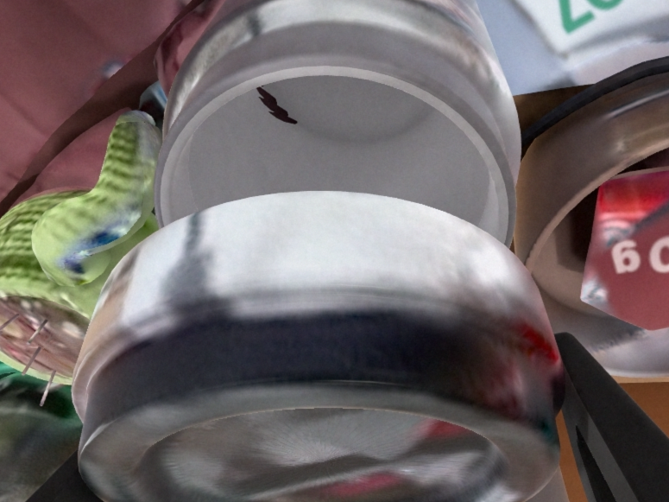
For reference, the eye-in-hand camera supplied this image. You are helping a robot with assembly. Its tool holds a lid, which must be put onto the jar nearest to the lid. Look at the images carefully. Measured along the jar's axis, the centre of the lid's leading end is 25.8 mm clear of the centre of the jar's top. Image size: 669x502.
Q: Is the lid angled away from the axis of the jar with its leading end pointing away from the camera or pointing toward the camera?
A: Toward
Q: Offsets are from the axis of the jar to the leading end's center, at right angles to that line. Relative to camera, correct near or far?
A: Near
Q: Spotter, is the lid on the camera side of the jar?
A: No
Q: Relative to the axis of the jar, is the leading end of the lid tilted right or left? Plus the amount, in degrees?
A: Left, 5 deg
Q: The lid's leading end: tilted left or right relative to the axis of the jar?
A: Left
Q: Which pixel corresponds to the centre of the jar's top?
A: (332, 235)
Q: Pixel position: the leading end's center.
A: (323, 348)
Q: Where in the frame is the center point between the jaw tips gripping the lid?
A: (330, 392)
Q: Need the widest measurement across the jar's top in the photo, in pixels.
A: 367 px
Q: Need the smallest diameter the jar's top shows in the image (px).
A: 285 px
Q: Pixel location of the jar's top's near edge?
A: (352, 55)
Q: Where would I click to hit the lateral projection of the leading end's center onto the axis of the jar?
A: (322, 321)
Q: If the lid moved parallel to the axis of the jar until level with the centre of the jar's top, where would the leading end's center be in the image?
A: (333, 262)
